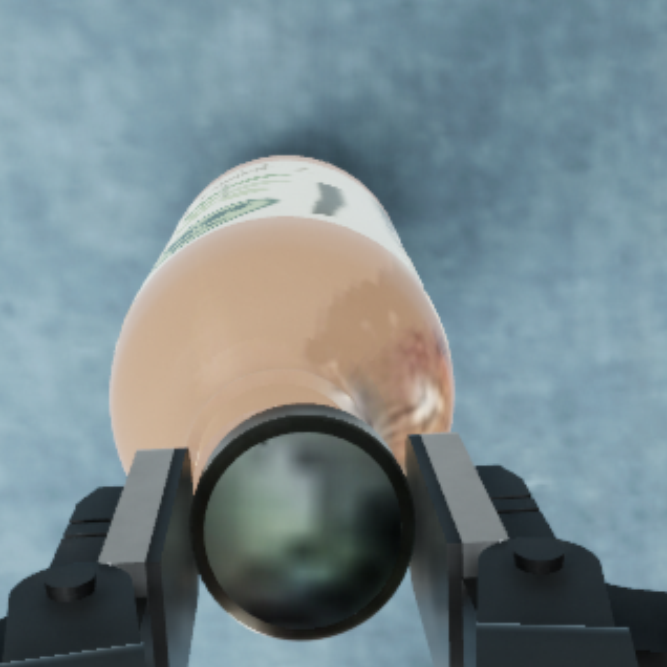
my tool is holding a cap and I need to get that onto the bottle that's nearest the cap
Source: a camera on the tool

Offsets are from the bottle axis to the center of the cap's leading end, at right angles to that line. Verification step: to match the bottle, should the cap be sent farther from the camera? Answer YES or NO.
YES
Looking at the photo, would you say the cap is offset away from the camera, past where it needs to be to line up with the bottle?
No
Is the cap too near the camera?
Yes
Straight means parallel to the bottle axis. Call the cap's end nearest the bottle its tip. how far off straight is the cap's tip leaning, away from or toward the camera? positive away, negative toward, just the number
+11.0°
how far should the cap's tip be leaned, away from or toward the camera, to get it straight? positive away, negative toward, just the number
-11.0°
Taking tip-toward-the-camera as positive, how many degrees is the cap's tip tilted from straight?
-11.0 degrees
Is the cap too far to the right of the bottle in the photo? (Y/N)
Y
